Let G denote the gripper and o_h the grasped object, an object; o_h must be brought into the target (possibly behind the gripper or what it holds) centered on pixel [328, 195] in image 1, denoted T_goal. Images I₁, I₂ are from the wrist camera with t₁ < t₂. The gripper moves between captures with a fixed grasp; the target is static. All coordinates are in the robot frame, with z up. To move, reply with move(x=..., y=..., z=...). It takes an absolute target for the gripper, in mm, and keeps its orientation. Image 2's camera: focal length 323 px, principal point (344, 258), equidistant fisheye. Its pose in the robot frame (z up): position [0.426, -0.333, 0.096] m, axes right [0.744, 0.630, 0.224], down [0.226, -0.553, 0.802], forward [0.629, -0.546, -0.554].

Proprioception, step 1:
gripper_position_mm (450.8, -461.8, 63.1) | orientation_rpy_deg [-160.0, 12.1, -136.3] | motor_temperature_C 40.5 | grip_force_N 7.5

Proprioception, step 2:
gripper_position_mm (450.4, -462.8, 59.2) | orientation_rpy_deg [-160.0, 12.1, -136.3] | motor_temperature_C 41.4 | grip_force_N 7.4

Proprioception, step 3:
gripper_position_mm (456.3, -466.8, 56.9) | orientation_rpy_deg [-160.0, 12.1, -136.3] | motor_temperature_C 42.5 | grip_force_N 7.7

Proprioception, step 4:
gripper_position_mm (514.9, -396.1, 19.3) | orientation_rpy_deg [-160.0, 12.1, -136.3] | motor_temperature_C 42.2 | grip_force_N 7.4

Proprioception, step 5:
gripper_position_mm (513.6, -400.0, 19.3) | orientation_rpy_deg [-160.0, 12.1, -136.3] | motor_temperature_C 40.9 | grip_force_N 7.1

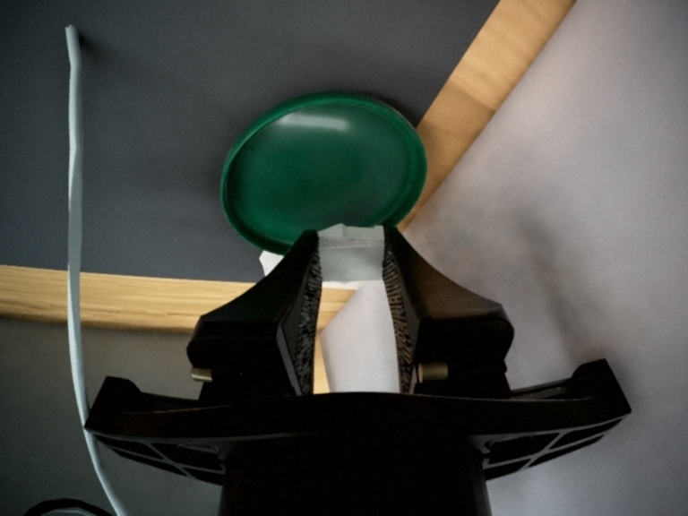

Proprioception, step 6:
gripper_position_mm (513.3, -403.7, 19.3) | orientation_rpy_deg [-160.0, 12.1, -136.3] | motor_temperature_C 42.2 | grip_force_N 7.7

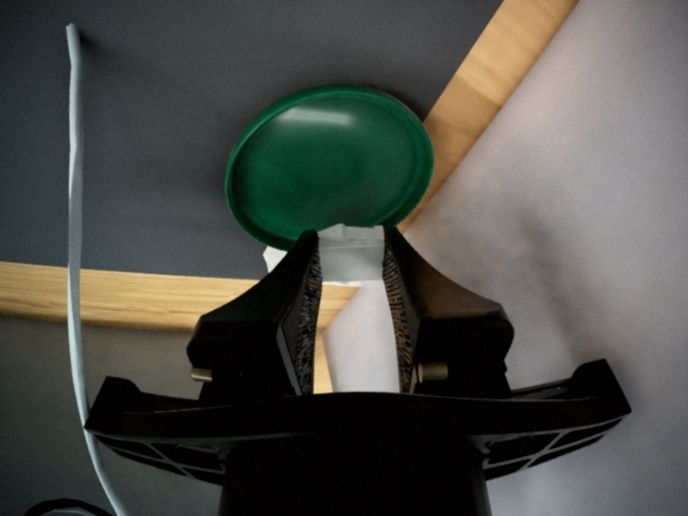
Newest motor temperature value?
42.2 C
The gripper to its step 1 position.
move(x=450.8, y=-461.8, z=63.1)
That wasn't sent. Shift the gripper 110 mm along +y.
move(x=513.3, y=-293.7, z=19.3)
